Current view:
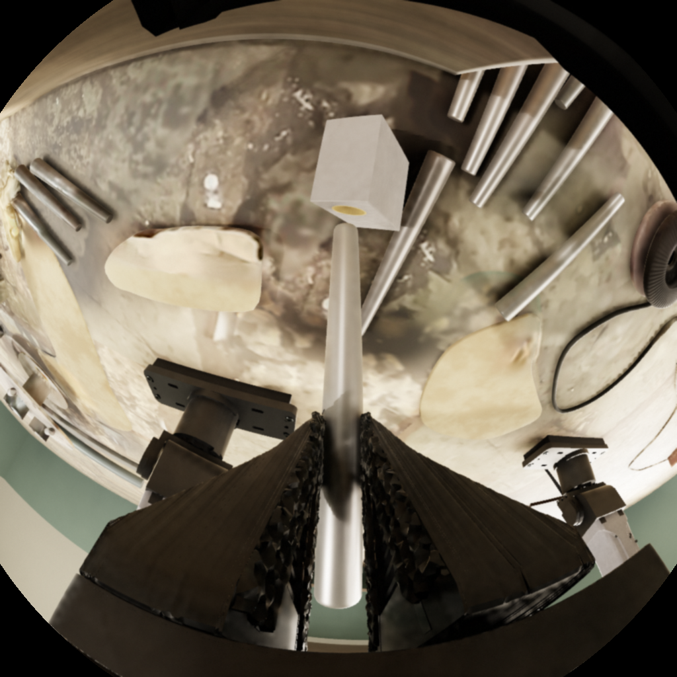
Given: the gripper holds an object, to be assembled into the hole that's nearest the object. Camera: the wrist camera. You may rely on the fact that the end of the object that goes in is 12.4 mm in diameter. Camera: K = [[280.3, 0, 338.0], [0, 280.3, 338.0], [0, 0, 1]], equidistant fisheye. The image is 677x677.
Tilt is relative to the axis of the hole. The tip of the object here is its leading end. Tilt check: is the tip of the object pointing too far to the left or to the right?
left
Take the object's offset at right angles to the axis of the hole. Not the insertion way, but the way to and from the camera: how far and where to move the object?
3.5 mm farther from the camera
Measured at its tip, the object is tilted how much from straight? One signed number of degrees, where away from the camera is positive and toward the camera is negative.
+27°
